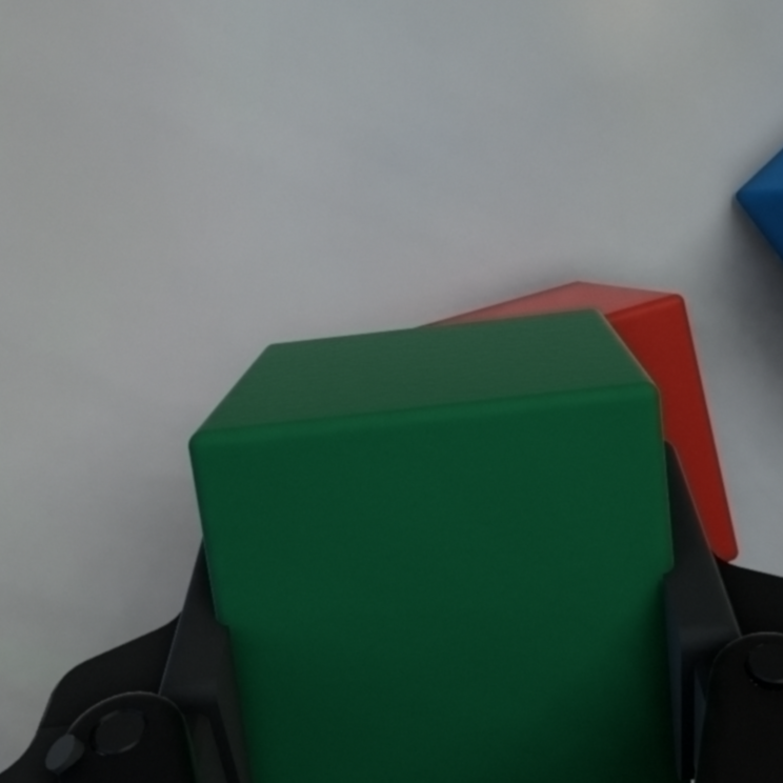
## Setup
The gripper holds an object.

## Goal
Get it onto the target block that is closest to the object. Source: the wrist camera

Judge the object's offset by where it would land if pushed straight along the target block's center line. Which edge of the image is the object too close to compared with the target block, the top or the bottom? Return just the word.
top

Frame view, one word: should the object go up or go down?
down

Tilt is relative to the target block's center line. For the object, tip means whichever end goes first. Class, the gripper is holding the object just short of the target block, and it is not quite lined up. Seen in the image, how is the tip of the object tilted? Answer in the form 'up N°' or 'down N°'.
up 5°

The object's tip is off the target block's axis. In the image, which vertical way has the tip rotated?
Up

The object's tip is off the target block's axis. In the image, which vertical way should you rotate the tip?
Down

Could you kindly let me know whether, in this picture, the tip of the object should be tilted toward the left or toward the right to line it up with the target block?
The tip should be tilted toward the left.

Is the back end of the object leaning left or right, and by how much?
Left, 15°

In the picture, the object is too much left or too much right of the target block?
Too much left

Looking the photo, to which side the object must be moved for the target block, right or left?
Right

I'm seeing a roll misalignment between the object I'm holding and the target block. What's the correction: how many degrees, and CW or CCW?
7° CCW

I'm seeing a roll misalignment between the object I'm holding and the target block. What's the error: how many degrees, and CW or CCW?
7° CW

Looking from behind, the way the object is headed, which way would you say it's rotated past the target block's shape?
Clockwise.
